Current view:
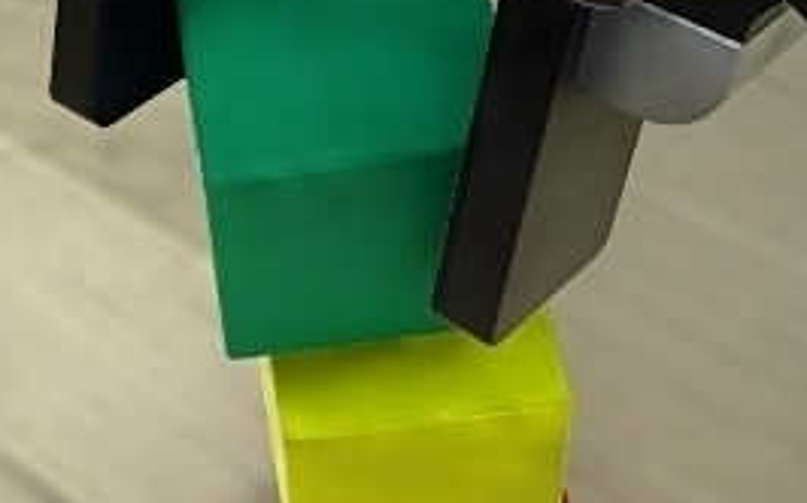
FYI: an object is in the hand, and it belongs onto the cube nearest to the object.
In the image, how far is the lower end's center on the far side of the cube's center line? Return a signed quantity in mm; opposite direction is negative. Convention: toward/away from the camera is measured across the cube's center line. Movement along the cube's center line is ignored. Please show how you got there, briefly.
Lower end at (348, 228), cube at (402, 299)
Gap along the axis ≈ 3.0 mm
Pushed straight on, it lands at (349, 245)
Its miss has a component of 54.3 px further from the camera
Scale that way ≈ 7.8 px/mm
Offset = 54.3 / 7.8 = 7.0 mm
So: 7.0
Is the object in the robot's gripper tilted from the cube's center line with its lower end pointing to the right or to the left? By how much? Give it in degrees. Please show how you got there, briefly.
Lower end at (348, 228)
20 mm back along its center line: (343, 104)
If it were straight, that would be at (345, 103)
The difference has a component of 2.2 px to the left
At about 10.52 px/mm, that's 2.2 / 10.52 = 0.2 mm
Its top leans asin(0.2 / 20) = 1° that way, so its lower end points to the right
So: 1° right
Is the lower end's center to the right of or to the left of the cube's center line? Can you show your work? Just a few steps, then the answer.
Lower end at (348, 228), cube at (402, 299)
Gap along the axis ≈ 3.0 mm
Pushed straight on, it lands at (349, 245)
Its miss has a component of 52.5 px to the left
Scale that way ≈ 9.8 px/mm
Offset = 52.5 / 9.8 = 5.4 mm
So: left
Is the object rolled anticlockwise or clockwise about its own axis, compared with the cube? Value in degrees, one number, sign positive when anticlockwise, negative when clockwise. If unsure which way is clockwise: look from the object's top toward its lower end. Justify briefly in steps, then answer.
Across its lower end, its midline runs from (209, 247) to (489, 209)
Matched to the cube, that would run from (209, 248) to (489, 208)
So it's rolled about 0°
So: 0
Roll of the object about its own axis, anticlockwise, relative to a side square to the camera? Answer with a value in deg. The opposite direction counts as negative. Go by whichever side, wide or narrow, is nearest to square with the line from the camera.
7
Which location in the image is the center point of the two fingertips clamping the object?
(318, 185)
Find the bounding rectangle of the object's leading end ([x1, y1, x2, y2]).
[194, 101, 518, 364]
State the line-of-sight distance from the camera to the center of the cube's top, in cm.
22.4 cm
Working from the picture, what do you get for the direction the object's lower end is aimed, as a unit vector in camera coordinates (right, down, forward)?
[0.16, 0.59, 0.79]
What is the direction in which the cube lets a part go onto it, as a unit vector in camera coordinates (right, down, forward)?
[0.15, 0.60, 0.79]
